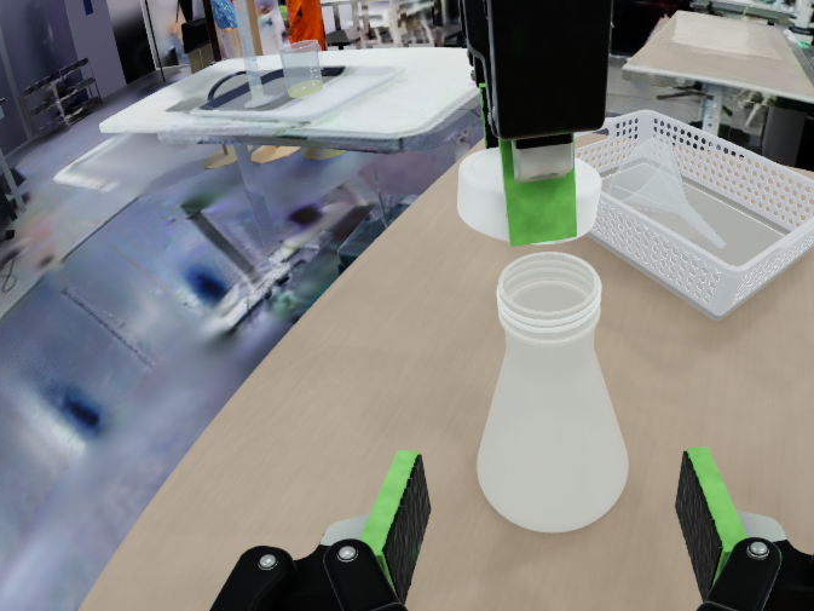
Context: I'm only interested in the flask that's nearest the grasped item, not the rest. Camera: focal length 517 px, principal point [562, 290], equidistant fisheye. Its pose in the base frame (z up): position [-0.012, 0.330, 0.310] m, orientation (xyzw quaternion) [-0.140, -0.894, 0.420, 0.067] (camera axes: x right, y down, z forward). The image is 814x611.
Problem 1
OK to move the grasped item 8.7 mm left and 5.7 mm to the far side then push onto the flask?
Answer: No. That move goes the wrong way. Swing the grasped item's tail end 7.8° left and 5.5° to the near side, pivoting on its leading end. Shift the grasped item 8.7 mm right and 5.7 mm to the far side. Then push it straight on.

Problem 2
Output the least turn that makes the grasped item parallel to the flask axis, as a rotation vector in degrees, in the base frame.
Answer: [-3, 9, 0]

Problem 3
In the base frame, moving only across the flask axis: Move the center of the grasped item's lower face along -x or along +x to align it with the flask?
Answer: -x

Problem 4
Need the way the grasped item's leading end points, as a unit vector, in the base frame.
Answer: [0.15, 0.06, -0.99]

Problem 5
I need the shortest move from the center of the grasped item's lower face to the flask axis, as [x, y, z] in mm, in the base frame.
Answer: [-9.8, -3.3, 0.0]

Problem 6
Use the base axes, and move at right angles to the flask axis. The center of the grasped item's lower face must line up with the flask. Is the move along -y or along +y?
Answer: -y
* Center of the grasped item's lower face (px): [526, 211]
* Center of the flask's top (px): [549, 280]
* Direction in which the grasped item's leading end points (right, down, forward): [-0.13, 0.82, 0.55]
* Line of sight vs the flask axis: 51.4°

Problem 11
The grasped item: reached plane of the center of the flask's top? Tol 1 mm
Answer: No
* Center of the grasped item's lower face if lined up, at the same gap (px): [547, 204]
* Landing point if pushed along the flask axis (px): [529, 289]
